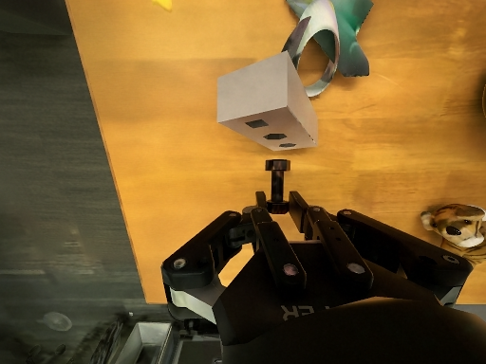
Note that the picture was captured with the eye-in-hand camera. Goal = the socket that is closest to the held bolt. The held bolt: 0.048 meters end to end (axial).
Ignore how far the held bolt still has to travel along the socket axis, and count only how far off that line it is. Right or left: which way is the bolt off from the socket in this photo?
It's off to the right.
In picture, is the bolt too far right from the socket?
Yes
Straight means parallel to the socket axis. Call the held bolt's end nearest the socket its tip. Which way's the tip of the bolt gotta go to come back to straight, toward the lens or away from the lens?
Away
